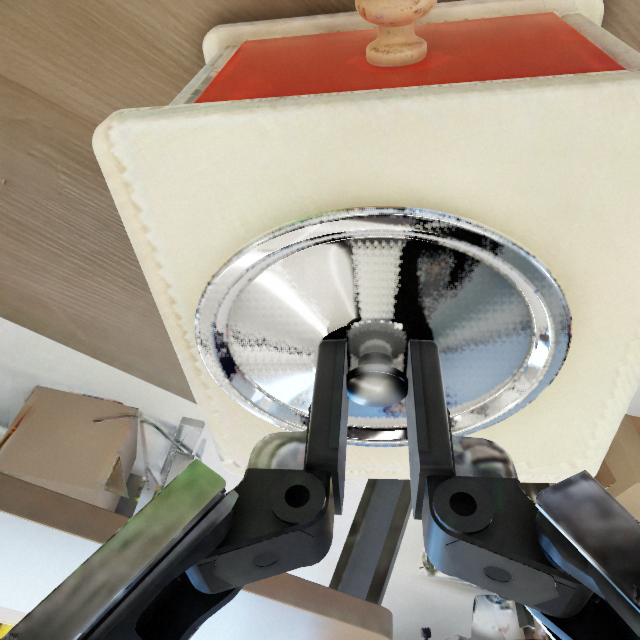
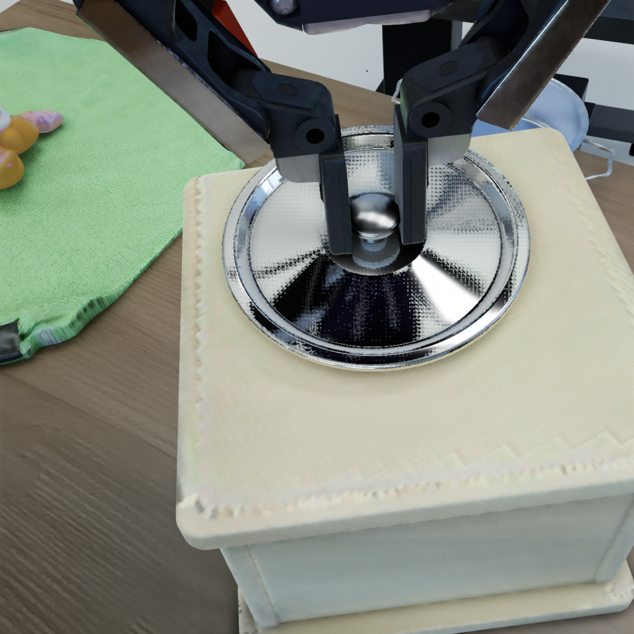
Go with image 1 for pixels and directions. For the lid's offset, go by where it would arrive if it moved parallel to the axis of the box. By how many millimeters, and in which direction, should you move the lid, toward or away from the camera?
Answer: 12.8 mm away from the camera
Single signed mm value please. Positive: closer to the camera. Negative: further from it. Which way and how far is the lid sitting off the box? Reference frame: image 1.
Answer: 12.8
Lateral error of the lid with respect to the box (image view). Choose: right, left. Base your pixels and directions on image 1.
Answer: Left
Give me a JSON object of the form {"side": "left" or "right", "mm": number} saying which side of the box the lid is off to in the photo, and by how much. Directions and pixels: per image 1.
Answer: {"side": "left", "mm": 7.3}
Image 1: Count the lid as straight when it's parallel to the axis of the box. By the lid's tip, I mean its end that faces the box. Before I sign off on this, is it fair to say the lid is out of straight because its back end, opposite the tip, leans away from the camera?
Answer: Yes
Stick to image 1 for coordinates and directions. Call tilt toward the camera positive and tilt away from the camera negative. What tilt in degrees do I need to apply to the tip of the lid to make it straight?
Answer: -7°
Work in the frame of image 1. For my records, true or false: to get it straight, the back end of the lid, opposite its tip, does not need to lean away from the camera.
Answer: True
